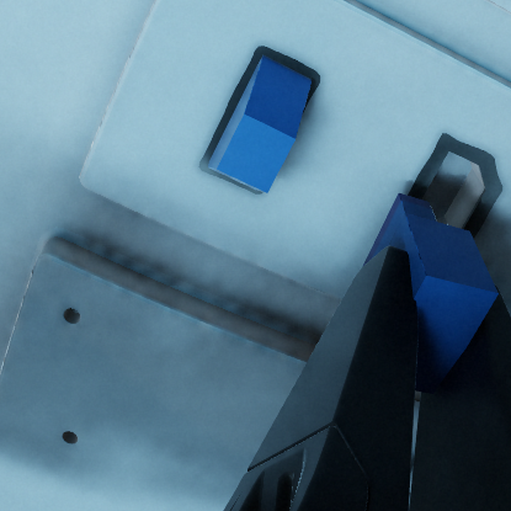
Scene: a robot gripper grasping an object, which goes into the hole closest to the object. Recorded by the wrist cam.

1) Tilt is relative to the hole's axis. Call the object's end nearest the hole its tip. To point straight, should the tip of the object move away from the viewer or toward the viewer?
away

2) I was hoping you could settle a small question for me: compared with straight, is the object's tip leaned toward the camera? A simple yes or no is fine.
Yes

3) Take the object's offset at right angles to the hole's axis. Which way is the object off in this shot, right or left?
It's off to the left.

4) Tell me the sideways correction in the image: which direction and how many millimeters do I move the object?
Right, 10.1 mm

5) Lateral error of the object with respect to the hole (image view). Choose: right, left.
Left
